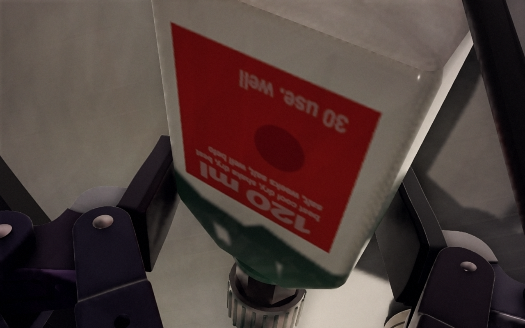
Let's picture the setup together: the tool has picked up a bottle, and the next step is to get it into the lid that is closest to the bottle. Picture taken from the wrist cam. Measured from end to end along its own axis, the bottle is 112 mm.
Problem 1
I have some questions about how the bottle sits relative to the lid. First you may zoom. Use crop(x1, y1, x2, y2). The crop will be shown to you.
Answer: crop(110, 28, 410, 328)
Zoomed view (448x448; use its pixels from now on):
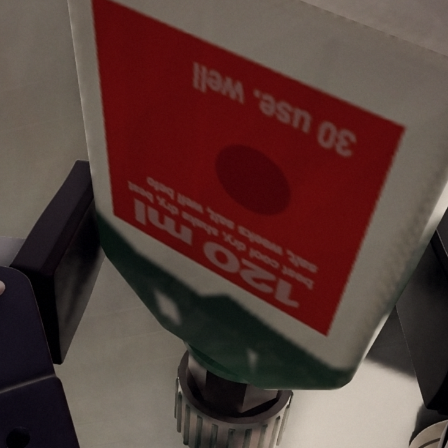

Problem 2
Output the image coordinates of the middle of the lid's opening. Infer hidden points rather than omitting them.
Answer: (236, 374)

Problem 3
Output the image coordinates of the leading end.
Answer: (237, 365)

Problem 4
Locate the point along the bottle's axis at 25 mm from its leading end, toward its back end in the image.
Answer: (246, 312)

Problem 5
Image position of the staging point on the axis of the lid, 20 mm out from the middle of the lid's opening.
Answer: (243, 323)

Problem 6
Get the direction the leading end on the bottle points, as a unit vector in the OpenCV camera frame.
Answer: [-0.07, 0.68, 0.73]

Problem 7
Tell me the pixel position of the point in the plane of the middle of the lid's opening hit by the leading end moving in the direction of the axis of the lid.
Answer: (235, 379)

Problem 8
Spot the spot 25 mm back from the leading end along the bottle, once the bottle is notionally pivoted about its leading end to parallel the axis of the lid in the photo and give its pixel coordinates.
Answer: (247, 297)

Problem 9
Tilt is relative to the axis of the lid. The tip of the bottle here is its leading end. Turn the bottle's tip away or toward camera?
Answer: toward

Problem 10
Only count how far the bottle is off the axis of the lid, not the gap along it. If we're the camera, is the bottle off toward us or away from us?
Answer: toward us

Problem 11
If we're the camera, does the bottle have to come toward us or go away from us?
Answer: away from us
